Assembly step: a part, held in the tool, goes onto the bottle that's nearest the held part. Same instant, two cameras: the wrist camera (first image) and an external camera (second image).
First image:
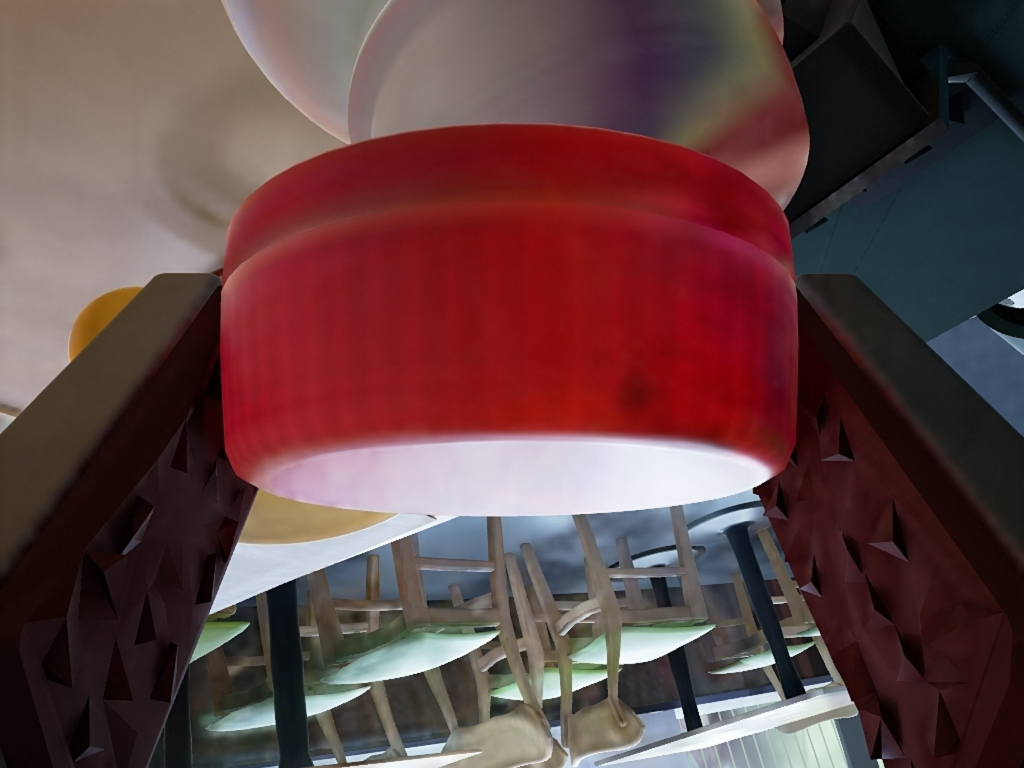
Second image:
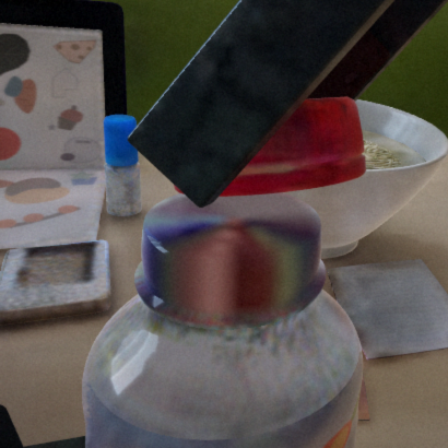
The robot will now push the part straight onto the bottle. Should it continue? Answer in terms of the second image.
Not yet. Tilt the part's rear end 8° to the right and 15° nearer to the camera, pivoting on its leading end. Shift the part 7.6 mm to the left and 7.4 mm nearer to the camera. Then slide it straight on.
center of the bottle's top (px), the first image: (602, 215)
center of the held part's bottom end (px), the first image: (508, 263)
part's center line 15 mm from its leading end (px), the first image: (510, 457)
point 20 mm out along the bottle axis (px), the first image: (669, 425)
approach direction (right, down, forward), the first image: [-0.21, -0.87, 0.45]
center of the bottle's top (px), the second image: (236, 218)
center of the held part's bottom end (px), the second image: (273, 179)
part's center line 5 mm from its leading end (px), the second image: (271, 157)
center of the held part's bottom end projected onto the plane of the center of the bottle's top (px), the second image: (272, 205)
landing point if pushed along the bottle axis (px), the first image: (492, 198)
